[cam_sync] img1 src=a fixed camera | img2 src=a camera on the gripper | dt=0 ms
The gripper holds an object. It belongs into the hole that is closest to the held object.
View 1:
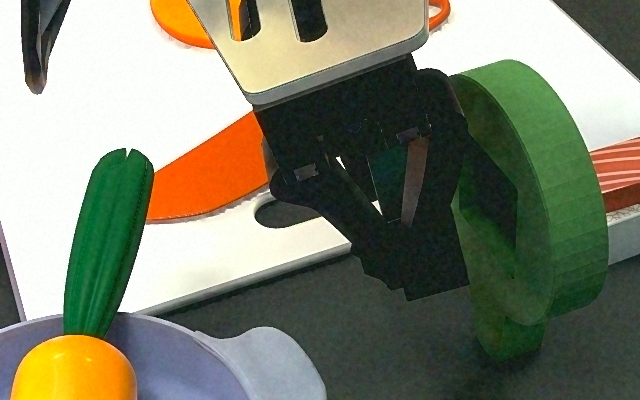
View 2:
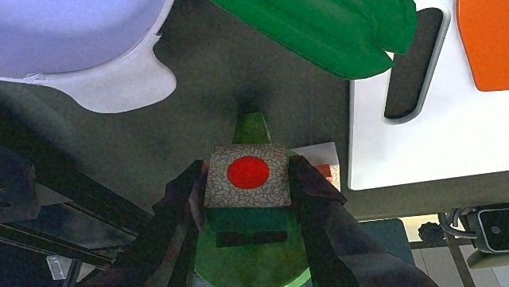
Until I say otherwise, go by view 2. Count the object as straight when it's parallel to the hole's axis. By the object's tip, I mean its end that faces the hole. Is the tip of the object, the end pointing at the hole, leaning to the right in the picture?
No

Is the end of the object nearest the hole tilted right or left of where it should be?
left

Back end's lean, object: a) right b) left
a

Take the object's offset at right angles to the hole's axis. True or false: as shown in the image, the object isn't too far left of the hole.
True

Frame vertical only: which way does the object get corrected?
Toward the bottom

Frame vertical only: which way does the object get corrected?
Toward the bottom

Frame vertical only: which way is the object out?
Toward the top

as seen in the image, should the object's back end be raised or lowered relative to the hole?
it should be lowered.

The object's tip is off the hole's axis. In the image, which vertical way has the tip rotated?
Down

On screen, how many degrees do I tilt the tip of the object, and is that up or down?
10°, up
